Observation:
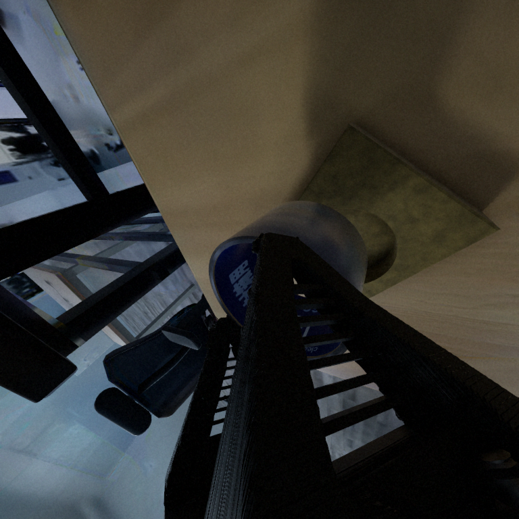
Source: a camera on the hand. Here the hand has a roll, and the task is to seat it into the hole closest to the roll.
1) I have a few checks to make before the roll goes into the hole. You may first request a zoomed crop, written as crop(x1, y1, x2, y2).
crop(170, 40, 440, 310)
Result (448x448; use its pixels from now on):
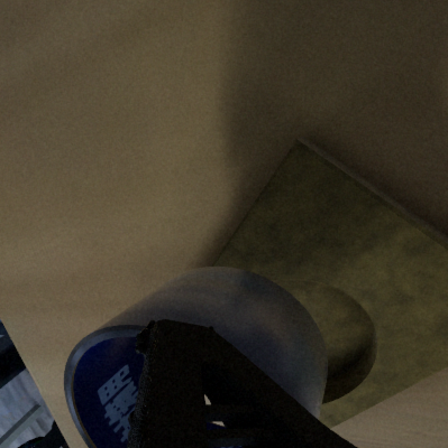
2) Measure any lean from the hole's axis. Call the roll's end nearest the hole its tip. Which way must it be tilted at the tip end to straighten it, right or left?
left
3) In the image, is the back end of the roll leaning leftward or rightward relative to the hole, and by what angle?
Leftward, 5°
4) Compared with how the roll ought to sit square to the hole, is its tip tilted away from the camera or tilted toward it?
Away from the camera
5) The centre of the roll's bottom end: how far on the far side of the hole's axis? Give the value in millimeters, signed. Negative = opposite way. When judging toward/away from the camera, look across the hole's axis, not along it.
-17.6
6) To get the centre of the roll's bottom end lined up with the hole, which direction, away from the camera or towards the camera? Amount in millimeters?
17.6 mm away
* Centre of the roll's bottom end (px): (219, 361)
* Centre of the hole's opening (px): (285, 350)
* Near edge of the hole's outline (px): (314, 280)
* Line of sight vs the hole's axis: 33°
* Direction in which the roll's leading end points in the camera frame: [0.51, -0.51, 0.70]
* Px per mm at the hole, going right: 1.9
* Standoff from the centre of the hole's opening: 51.3 mm
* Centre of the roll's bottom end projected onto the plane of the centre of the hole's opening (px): (244, 310)
